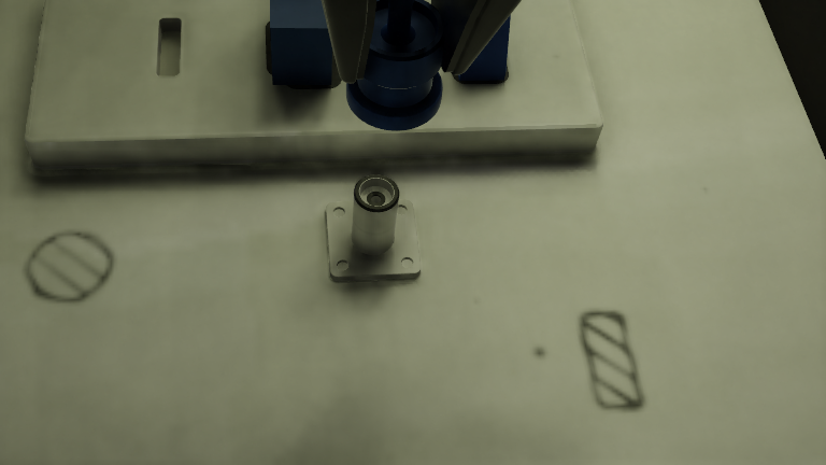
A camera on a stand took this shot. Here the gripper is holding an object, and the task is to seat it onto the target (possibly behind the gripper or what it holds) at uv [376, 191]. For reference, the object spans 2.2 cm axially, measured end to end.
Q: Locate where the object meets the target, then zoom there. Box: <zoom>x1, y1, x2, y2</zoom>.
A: <zoom>180, 0, 550, 370</zoom>
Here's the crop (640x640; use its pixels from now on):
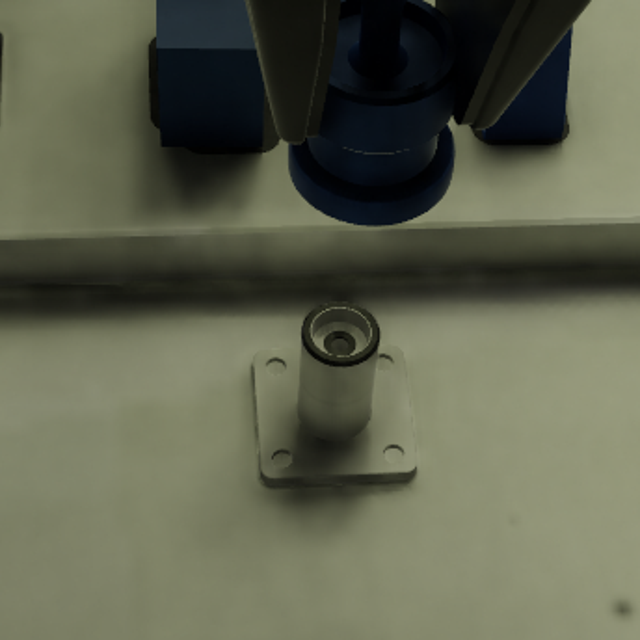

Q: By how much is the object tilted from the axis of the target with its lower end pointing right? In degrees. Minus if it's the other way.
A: 1

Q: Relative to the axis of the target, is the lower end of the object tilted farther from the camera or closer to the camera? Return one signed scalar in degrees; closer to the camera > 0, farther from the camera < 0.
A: 0

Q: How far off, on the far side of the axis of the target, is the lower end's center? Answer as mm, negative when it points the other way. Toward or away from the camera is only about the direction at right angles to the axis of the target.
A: -4.7
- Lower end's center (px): (370, 167)
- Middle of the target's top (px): (340, 331)
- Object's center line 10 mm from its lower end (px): (376, 86)
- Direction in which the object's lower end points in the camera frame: [-0.07, 0.56, 0.83]
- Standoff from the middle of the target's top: 31.4 mm
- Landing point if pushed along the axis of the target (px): (350, 368)
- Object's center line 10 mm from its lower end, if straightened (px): (378, 87)
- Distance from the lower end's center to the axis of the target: 4.8 mm
